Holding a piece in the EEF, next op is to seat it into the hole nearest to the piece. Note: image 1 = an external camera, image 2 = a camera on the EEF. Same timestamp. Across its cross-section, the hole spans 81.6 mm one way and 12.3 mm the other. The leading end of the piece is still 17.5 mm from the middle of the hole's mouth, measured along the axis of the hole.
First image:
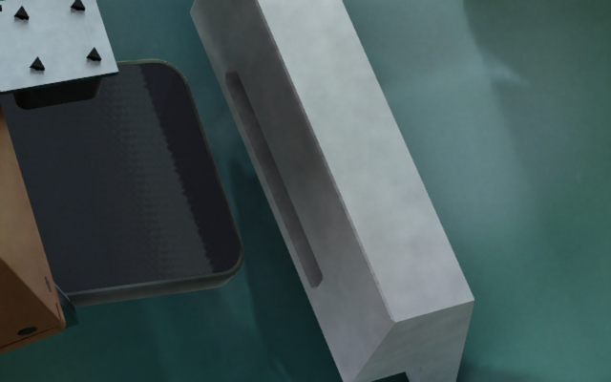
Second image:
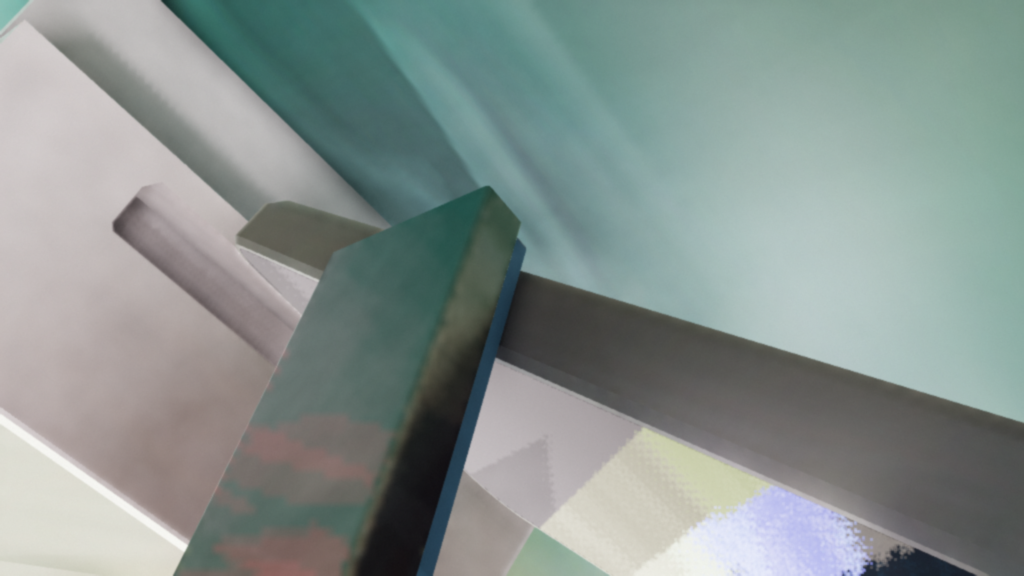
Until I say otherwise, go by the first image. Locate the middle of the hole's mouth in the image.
[272, 175]
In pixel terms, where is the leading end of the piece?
[210, 169]
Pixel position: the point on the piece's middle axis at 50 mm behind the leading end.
[71, 184]
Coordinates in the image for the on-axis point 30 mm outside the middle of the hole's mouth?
[187, 196]
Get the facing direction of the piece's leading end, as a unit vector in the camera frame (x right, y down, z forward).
[0.85, -0.10, 0.52]
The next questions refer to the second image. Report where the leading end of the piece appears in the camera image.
[386, 359]
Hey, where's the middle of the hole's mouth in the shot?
[297, 343]
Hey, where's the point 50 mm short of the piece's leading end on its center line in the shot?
[533, 436]
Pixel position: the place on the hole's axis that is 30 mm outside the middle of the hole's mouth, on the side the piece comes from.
[375, 351]
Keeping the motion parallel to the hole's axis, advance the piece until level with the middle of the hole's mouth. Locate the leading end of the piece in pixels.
[342, 354]
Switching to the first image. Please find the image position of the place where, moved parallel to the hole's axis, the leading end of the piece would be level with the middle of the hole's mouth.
[259, 157]
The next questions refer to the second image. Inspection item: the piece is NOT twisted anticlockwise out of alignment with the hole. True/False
True
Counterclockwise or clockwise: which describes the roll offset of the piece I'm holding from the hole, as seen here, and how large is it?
Clockwise, 2°.
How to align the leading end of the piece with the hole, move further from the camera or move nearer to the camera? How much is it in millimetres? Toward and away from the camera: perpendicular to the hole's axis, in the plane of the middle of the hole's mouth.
Nearer, 9.6 mm
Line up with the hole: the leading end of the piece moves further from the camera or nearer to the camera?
Nearer
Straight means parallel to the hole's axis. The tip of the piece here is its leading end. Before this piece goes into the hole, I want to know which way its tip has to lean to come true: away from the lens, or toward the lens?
Toward the lens
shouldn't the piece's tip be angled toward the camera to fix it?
yes
